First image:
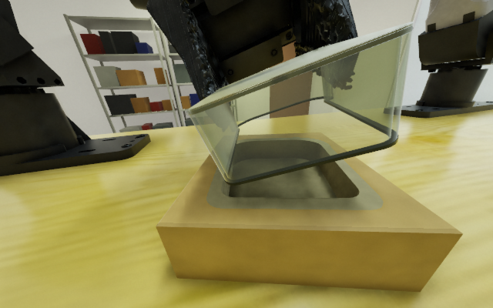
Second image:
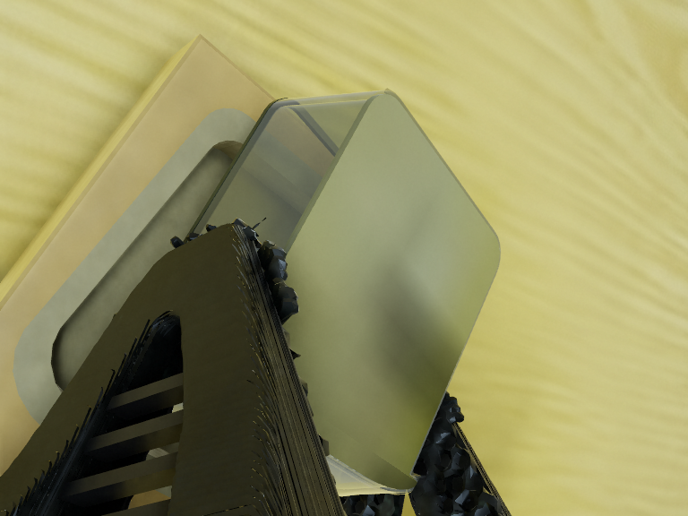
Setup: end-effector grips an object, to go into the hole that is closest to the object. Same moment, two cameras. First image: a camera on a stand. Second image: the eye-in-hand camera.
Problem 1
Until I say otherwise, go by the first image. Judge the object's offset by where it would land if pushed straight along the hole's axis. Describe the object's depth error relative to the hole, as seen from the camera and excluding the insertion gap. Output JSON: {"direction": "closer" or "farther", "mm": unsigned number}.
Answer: {"direction": "closer", "mm": 6}

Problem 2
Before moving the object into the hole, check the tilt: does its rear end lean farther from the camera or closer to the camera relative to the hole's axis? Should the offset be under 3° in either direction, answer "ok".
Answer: closer

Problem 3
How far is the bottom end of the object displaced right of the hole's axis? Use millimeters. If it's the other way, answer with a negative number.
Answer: 2

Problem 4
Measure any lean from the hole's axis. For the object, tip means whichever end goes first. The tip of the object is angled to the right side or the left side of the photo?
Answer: It is angled to the right side.

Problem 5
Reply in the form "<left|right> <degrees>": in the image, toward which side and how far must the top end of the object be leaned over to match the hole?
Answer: right 15.1
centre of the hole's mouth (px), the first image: (278, 158)
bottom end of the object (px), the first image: (284, 128)
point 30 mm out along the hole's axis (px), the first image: (280, 97)
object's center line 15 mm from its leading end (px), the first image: (276, 93)
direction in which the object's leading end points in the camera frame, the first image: [0.34, 0.82, 0.46]
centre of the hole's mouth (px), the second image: (238, 322)
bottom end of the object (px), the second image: (284, 300)
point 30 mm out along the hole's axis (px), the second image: (301, 345)
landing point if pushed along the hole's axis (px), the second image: (249, 292)
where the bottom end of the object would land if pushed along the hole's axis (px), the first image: (283, 164)
